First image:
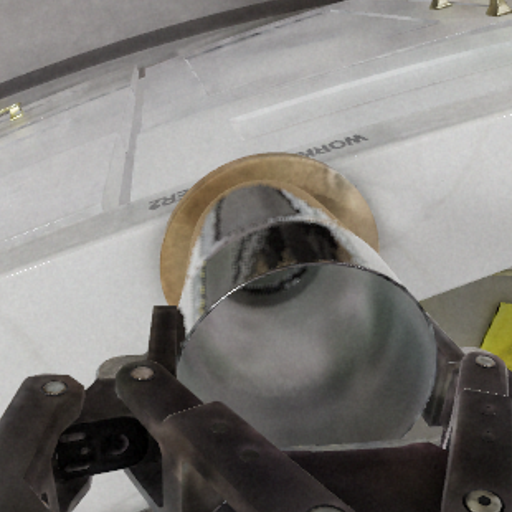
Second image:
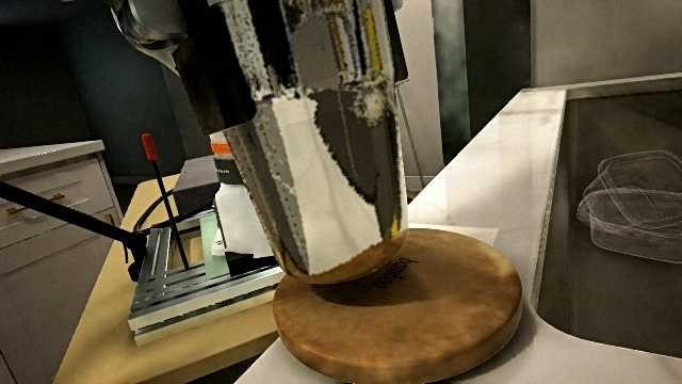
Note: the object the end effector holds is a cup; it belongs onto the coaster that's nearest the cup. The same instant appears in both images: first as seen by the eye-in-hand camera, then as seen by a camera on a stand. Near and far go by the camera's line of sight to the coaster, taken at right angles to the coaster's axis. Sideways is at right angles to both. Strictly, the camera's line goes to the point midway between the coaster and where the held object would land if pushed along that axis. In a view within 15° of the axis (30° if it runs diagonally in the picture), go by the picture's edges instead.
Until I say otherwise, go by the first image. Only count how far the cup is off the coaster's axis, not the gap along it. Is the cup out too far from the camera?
No
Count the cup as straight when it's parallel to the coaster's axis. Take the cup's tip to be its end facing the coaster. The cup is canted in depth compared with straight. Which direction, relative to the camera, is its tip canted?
Away from the camera
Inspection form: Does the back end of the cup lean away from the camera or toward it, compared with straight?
The back end leans 5° toward the camera.
